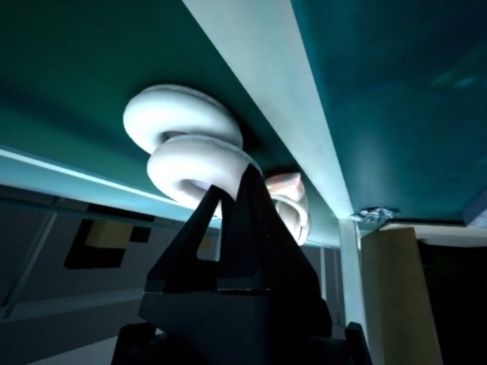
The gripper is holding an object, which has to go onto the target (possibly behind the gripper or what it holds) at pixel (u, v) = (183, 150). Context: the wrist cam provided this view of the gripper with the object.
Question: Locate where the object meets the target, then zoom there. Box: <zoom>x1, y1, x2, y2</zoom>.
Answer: <zoom>70, 20, 340, 290</zoom>
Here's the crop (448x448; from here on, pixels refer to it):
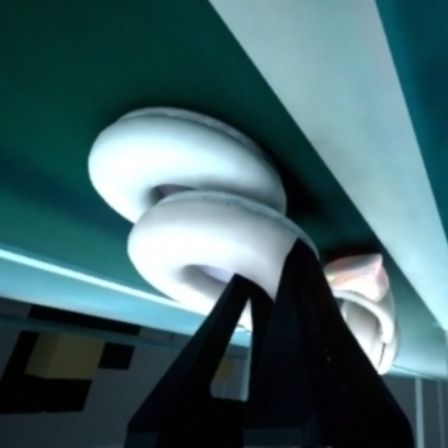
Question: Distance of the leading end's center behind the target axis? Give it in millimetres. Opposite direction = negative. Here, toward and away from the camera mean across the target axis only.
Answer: 2.0
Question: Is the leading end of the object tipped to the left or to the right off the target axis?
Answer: right
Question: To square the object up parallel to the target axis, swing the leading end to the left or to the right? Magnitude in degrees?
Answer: 7° left
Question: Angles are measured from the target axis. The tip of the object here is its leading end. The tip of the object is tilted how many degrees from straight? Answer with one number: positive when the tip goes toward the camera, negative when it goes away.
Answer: -7°
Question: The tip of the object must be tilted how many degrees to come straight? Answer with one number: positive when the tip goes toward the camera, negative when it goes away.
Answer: +7°
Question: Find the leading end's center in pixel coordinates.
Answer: (237, 250)
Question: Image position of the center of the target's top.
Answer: (188, 216)
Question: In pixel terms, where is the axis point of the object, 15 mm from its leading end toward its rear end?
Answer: (228, 274)
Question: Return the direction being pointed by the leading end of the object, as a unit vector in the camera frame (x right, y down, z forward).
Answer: [0.20, -0.86, 0.47]
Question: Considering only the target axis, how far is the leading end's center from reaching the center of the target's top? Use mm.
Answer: 11.1 mm
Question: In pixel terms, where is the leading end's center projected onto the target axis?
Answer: (183, 236)
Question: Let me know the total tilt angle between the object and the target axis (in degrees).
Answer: 10
